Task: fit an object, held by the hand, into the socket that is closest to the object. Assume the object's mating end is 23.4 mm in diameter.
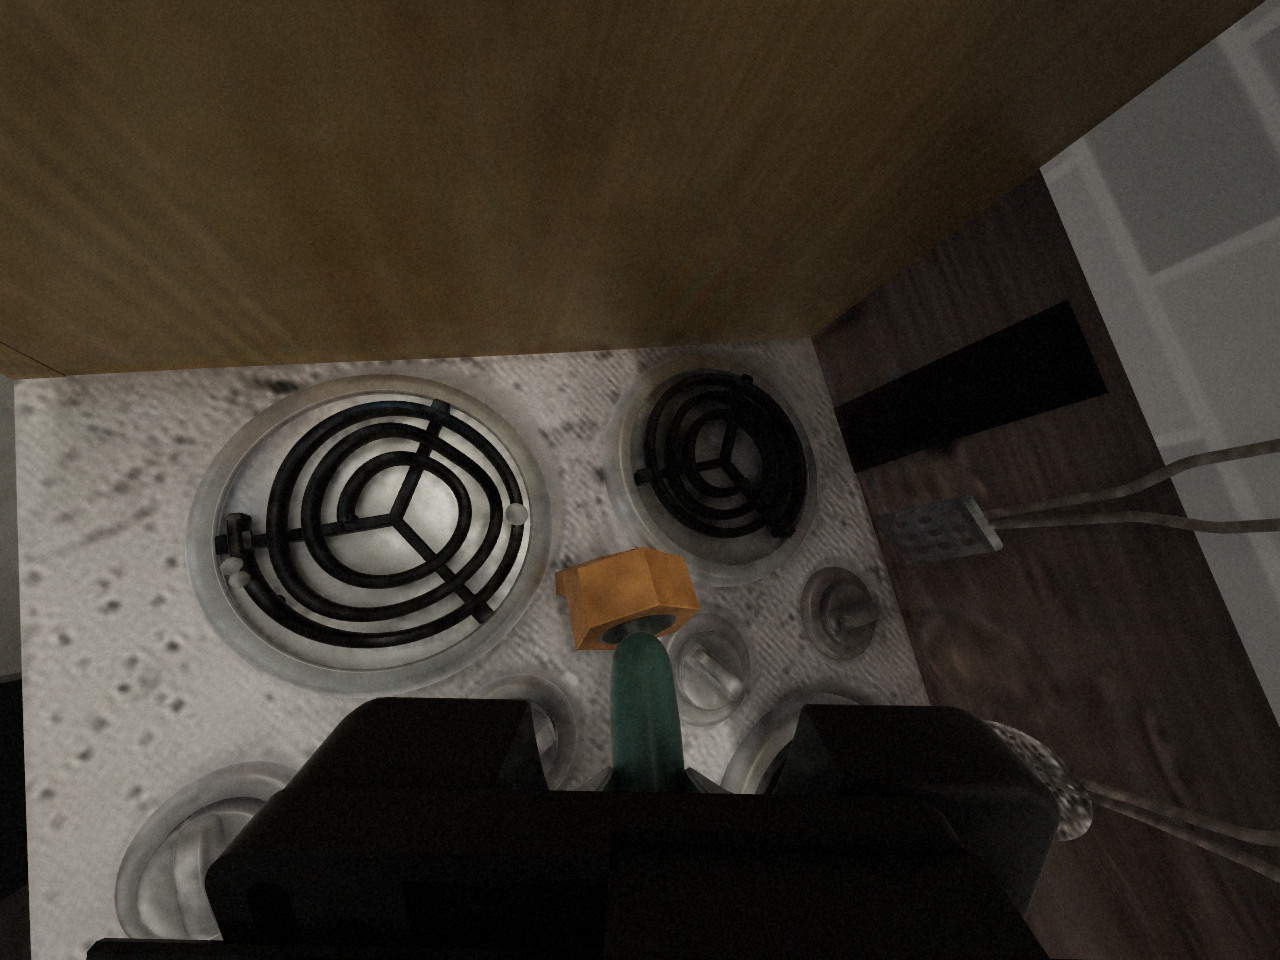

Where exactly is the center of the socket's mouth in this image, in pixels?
(637, 630)
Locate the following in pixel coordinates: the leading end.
(638, 632)
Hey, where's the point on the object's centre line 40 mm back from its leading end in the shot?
(647, 753)
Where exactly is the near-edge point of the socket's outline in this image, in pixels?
(635, 619)
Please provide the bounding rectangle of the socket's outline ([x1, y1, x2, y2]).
[601, 615, 672, 643]
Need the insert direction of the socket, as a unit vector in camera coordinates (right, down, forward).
[-0.25, -0.80, 0.54]
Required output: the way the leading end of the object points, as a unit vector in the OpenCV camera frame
[-0.08, -0.77, 0.63]
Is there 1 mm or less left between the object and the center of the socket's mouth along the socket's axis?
Yes
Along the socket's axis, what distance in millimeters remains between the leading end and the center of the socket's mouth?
1 mm
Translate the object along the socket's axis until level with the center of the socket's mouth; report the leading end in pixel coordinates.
(637, 630)
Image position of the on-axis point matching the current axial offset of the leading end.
(638, 632)
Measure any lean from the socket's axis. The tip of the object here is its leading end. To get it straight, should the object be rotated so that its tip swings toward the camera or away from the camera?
Toward the camera
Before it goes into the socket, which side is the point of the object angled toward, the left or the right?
It's angled toward the right.
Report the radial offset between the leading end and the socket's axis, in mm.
0 mm
